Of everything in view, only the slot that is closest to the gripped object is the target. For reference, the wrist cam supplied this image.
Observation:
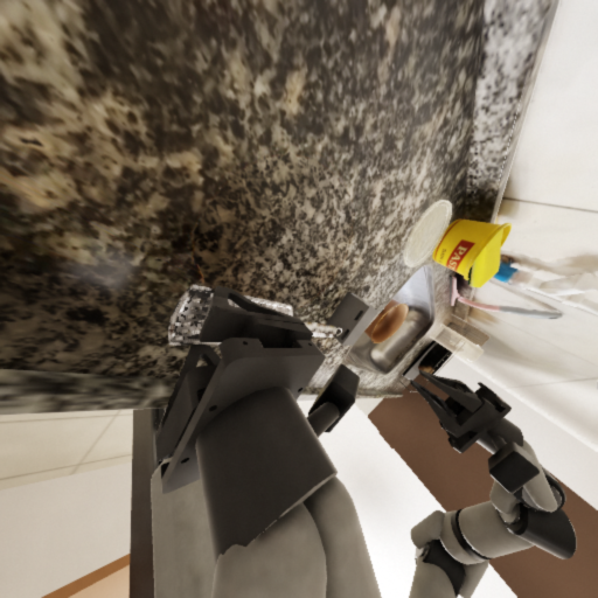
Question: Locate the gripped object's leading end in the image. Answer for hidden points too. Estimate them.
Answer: [341, 332]

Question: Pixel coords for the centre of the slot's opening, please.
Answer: [345, 334]

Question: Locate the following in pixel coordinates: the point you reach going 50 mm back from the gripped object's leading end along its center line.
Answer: [322, 330]

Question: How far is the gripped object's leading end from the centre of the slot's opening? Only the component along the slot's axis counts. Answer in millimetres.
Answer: Can't tell exactly at this size: roughly 0 to 22 mm. A closer look would help.

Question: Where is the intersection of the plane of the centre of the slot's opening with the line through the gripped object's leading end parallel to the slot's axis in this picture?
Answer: [345, 333]

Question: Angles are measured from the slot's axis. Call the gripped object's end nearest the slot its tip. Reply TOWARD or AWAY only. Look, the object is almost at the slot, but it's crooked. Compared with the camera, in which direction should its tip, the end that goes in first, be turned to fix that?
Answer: AWAY

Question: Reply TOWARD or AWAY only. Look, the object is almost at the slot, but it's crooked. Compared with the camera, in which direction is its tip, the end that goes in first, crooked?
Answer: TOWARD

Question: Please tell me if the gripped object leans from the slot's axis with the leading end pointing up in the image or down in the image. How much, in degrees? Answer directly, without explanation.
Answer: Up, 1°

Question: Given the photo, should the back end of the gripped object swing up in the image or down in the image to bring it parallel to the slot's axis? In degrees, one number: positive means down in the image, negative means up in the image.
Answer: -1

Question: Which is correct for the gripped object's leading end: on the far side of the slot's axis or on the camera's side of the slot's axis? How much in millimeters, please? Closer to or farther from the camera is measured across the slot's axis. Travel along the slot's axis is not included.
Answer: Unclear from this view: probably between 8 mm to the camera's side and 2 mm to the far side. I'd look again from closer, or from another side.

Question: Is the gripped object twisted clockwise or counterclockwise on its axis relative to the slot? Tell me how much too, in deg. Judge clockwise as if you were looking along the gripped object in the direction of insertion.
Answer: Hard to tell from this view: somewhere between 11° clockwise and 17° counterclockwise. I'd look again from closer, or from another side.
